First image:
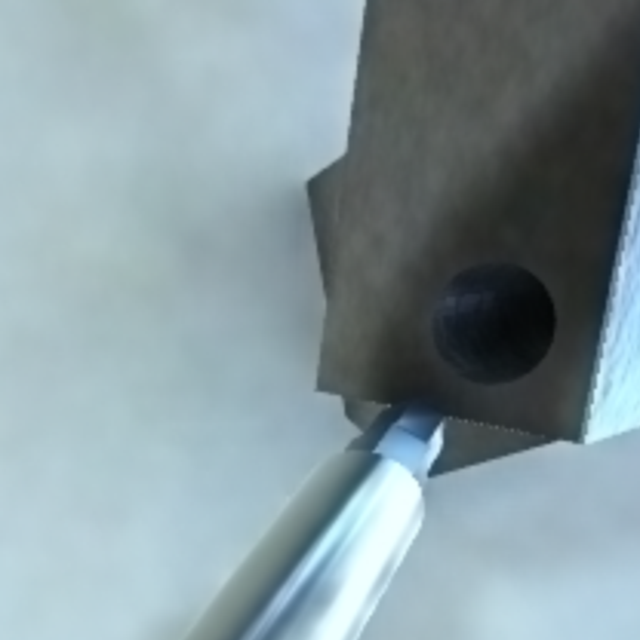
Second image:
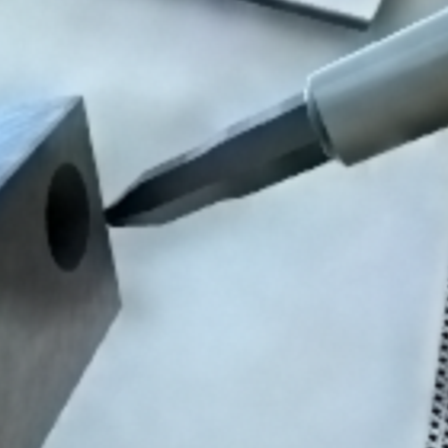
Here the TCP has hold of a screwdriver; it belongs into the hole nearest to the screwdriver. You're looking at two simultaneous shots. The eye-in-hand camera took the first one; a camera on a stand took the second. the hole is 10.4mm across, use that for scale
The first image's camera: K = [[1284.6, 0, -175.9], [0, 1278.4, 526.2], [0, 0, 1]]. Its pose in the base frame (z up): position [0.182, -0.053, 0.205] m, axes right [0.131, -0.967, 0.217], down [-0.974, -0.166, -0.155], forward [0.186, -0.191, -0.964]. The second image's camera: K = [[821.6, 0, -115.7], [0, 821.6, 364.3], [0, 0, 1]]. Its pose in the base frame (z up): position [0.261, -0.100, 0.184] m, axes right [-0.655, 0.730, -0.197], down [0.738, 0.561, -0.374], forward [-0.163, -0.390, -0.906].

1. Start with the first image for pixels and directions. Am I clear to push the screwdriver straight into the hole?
No. Tilt the screwdriver's rear end 14.9° toward the top of the picture and 14.1° away from the viewer, pivoting on its leading end. Move the screwdriver 5.9 mm toward the top of the picture and 7.3 mm toward the viewer. Then guide it straight in.
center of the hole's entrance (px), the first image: (491, 323)
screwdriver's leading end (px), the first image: (424, 409)
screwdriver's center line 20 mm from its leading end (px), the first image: (366, 495)
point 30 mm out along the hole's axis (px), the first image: (278, 366)
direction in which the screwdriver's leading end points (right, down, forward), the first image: [0.56, -0.40, 0.72]
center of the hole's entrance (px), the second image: (68, 217)
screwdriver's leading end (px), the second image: (108, 218)
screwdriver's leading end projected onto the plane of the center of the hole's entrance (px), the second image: (104, 218)
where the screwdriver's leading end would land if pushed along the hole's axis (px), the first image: (426, 408)
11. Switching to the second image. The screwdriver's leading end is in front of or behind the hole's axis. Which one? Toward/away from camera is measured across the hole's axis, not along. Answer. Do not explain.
behind
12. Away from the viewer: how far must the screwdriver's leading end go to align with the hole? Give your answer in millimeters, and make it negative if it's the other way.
-9.4
